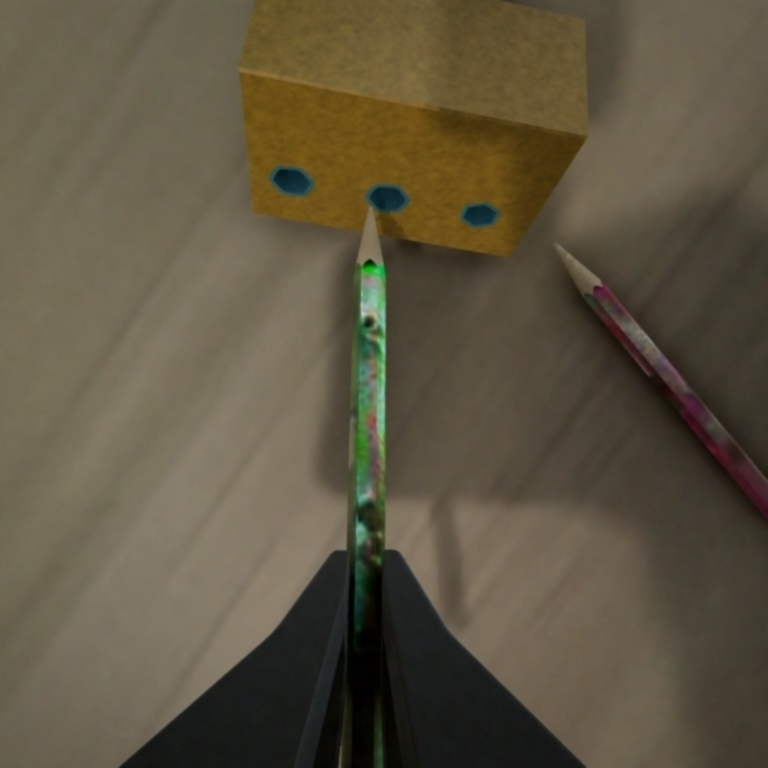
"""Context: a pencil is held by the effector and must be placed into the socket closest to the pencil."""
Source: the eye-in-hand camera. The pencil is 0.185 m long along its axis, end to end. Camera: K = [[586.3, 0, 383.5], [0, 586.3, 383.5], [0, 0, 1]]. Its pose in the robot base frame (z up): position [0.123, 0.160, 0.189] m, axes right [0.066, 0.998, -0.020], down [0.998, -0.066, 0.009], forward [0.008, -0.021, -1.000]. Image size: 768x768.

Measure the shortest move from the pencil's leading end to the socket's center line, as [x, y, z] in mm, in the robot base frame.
[2.1, 3.4, -3.9]

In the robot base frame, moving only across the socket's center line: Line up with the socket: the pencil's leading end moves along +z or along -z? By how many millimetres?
-z, 3.9 mm

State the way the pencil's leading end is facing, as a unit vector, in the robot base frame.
[-0.92, 0.06, -0.40]

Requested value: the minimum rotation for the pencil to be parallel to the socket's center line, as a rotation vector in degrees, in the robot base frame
[2, 2, -5]

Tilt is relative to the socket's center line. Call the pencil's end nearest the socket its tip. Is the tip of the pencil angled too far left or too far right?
Too far left

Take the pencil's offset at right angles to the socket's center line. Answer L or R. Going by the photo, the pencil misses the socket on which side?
L

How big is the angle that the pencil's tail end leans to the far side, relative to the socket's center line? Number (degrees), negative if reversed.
-3

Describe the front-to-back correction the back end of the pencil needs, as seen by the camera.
Leaning away from the camera

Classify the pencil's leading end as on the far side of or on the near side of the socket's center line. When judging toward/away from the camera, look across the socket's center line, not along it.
Near side

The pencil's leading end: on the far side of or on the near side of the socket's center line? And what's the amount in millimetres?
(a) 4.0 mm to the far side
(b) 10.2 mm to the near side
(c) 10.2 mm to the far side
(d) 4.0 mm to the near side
d
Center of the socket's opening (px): (387,198)
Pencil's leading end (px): (370,207)
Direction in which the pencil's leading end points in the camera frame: [0.00, -0.92, 0.39]
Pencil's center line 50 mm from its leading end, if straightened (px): (346,392)
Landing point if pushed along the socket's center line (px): (373,186)
